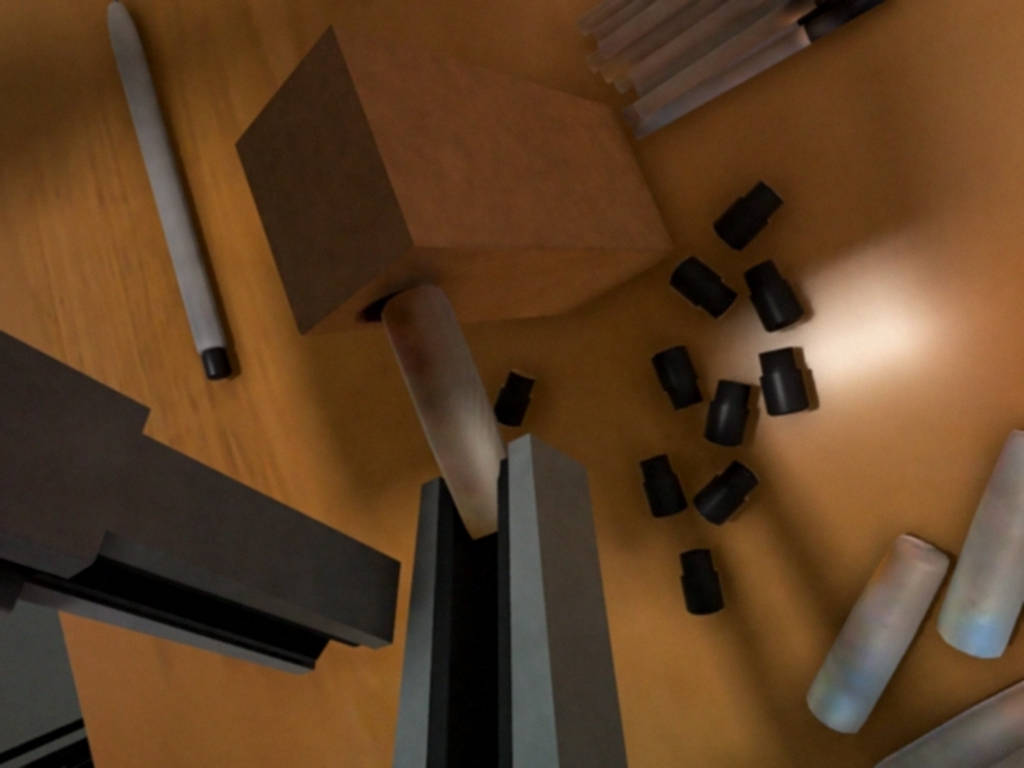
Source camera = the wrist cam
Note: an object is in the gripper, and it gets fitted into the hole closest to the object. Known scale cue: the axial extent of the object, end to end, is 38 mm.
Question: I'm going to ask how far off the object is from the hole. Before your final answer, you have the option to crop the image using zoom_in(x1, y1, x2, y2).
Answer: zoom_in(280, 160, 660, 540)
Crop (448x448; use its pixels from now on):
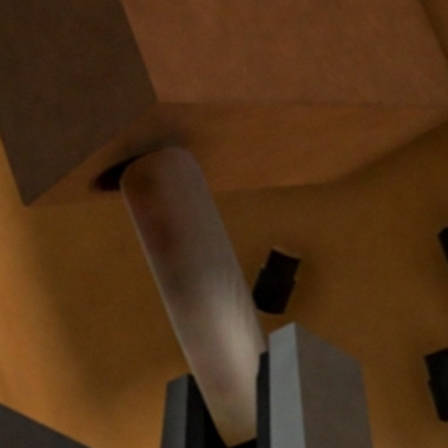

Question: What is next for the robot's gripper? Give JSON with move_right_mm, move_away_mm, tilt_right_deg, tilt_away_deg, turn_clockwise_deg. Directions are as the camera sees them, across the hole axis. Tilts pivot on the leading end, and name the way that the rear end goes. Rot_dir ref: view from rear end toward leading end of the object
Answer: {"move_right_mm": -2.6, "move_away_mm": 5.1, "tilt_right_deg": -1, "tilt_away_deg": -1, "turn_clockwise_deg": 0}

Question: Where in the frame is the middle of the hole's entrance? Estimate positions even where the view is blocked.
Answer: (136, 171)

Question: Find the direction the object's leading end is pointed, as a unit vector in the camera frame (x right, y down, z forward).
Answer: [-0.37, -0.92, 0.14]

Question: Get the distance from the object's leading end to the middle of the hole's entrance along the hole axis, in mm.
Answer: 1.0 mm

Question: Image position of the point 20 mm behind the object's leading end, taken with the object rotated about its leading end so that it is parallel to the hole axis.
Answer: (206, 302)

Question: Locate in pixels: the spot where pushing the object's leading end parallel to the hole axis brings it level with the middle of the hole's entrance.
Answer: (151, 154)

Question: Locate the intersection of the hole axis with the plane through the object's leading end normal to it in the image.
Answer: (139, 178)

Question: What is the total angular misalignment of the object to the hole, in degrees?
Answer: 1 degree
